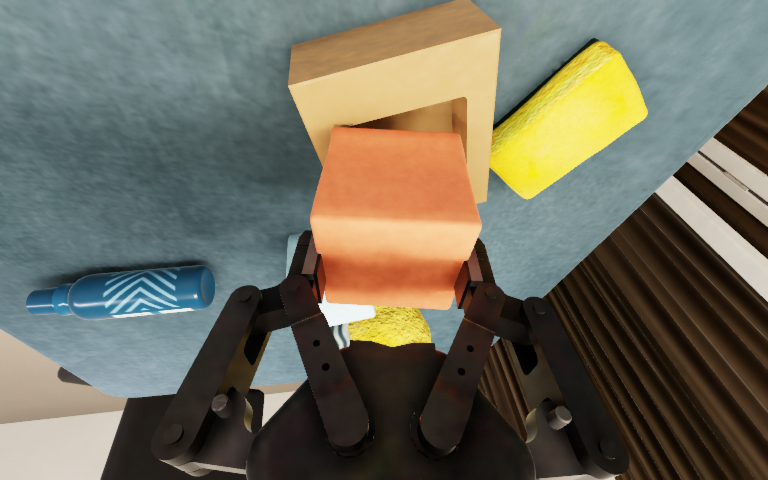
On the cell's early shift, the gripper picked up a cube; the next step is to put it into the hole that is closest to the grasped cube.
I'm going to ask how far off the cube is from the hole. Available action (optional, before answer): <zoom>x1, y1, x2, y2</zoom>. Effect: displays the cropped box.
<zoom>200, 40, 490, 330</zoom>
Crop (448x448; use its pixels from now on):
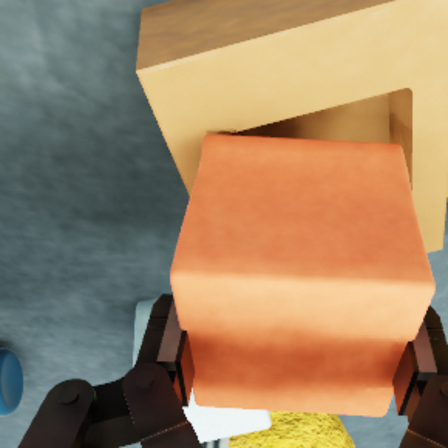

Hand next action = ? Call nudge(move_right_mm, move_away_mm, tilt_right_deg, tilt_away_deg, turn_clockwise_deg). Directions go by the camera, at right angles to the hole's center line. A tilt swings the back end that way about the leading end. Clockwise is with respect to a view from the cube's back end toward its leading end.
nudge(12.5, 0.1, 9, 3, -13)

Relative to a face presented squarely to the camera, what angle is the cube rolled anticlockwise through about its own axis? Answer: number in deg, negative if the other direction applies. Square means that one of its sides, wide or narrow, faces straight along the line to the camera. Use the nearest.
-3

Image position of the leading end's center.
(296, 215)

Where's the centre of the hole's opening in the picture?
(323, 195)

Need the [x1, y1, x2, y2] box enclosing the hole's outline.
[208, 85, 413, 275]

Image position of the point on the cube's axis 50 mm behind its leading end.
(295, 310)

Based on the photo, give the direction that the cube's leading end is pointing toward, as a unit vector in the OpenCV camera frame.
[0.02, -0.76, 0.65]

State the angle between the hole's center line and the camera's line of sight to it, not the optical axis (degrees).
39 degrees

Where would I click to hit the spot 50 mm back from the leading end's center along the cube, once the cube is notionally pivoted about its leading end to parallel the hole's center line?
(320, 309)

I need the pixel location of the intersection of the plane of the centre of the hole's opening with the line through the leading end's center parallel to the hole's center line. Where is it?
(294, 203)
